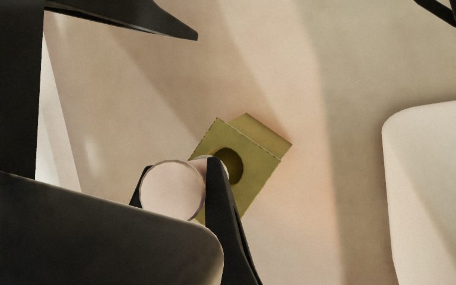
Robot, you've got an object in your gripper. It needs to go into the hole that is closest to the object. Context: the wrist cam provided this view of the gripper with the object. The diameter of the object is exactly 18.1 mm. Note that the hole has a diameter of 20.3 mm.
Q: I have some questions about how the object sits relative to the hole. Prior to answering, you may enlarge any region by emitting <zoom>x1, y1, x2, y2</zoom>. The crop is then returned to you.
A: <zoom>160, 120, 270, 230</zoom>
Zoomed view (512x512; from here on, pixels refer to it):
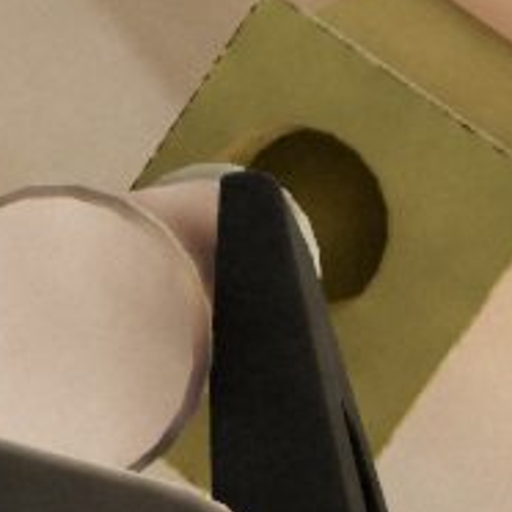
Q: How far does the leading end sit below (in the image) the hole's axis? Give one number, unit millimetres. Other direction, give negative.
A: 2.5
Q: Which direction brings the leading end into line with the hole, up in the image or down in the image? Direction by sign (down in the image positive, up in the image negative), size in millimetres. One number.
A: -2.5
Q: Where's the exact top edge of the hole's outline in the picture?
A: x=288, y=123
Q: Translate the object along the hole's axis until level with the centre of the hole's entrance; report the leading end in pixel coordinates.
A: x=269, y=249
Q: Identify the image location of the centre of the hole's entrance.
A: x=288, y=224
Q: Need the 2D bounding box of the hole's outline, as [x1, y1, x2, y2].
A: [190, 125, 387, 324]
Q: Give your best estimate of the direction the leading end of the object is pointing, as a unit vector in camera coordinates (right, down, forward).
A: [0.13, 0.01, 0.99]
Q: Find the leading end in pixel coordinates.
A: x=216, y=269
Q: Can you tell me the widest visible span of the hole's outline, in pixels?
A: 201 px
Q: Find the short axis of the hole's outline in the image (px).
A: 195 px
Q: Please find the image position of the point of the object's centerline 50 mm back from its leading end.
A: x=63, y=337
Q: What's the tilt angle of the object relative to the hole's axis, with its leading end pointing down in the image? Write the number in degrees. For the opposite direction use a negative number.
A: -1
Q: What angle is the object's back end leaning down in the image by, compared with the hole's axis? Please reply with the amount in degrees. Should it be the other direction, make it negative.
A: 1
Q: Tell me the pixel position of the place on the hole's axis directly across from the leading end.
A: x=239, y=240
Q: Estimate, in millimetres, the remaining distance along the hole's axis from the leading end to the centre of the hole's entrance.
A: Can't tell exactly when looking along the axis: about 17 to 37 mm. A side view would settle it.
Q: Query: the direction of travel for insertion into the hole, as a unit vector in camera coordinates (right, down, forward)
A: [0.12, 0.02, 0.99]
